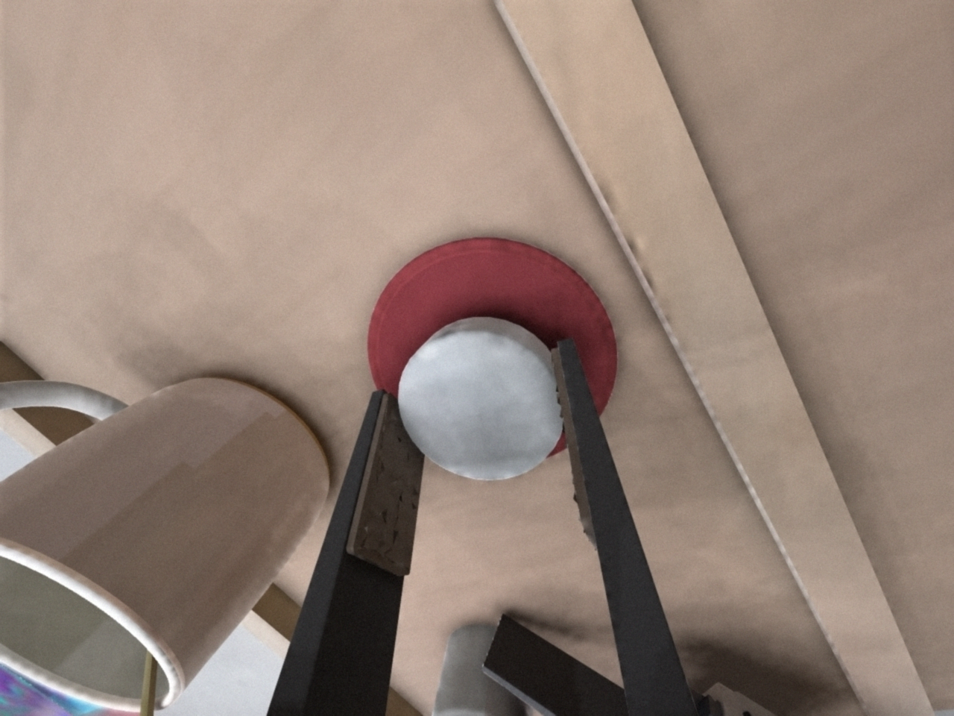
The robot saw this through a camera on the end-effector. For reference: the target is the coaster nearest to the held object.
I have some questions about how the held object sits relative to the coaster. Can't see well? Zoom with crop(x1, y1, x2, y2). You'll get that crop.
crop(240, 110, 750, 620)
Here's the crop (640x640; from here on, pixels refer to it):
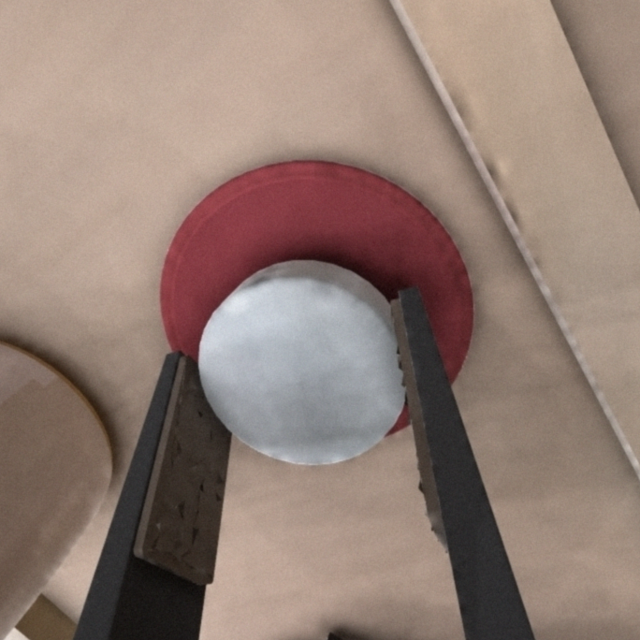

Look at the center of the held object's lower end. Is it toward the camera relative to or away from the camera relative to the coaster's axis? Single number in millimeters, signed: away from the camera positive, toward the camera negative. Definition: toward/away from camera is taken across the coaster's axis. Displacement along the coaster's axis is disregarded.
1

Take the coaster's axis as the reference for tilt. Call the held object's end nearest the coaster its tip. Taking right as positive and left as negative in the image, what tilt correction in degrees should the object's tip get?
-2.4°

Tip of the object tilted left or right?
Right

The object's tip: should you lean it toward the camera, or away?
toward

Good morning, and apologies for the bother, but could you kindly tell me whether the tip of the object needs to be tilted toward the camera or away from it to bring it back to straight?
Toward

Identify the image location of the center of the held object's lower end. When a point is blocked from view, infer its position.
(309, 350)

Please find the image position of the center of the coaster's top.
(308, 324)

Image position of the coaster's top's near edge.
(355, 166)

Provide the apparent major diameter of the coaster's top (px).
318 px

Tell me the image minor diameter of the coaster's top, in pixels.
283 px

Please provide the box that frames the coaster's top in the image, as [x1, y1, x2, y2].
[159, 159, 473, 447]

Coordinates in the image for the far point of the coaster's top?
(273, 440)

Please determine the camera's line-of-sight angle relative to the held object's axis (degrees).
28.2 deg

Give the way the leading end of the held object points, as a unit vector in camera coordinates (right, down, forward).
[0.19, -0.36, 0.91]

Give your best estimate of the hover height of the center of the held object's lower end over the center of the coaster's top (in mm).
11 mm

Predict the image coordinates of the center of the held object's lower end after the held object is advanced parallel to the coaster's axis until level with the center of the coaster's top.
(314, 330)

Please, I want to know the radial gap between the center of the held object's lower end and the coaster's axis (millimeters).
3 mm
